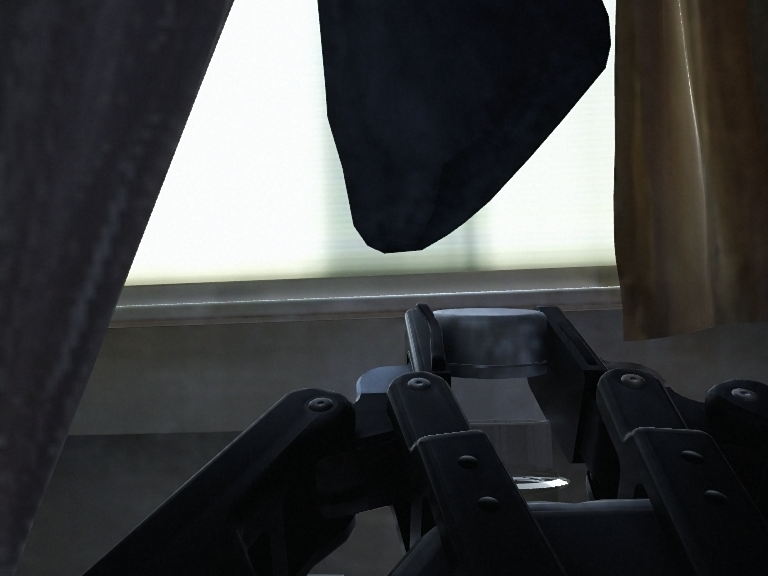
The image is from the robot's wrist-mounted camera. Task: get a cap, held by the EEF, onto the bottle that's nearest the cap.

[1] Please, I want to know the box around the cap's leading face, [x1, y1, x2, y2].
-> [427, 361, 547, 379]

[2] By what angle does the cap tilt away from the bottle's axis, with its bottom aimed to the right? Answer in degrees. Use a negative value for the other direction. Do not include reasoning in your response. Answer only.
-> -2

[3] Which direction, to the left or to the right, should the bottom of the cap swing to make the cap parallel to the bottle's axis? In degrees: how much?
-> Right, 2°

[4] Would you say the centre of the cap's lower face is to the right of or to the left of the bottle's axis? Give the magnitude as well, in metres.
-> Left, 0.0024 m

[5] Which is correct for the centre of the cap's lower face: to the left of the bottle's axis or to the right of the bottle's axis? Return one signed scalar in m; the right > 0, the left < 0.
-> -0.0024

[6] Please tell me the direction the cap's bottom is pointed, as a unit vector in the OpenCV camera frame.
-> [0.01, 1.00, 0.03]

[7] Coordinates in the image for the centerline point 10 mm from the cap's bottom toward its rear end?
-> (486, 328)

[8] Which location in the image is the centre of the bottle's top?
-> (499, 421)

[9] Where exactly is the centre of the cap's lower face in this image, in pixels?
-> (486, 369)

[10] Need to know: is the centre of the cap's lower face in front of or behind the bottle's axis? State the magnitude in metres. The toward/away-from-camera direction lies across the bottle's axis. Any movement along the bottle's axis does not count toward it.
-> Can't tell exactly from this view: somewhere between 0.0100 m in front and 0.0120 m behind. A closer look or another angle would help.

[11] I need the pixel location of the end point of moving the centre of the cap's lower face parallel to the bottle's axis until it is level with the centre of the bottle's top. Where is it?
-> (489, 420)

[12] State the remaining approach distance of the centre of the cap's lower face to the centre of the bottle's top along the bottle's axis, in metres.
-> 0.0121 m

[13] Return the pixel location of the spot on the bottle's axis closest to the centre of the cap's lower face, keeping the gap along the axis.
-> (497, 368)

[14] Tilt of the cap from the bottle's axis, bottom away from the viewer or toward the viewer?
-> Away

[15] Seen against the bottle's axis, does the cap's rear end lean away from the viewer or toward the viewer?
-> Toward

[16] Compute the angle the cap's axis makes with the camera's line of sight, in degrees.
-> 81°

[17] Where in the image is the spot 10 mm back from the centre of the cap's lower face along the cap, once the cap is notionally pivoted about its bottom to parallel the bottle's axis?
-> (485, 328)
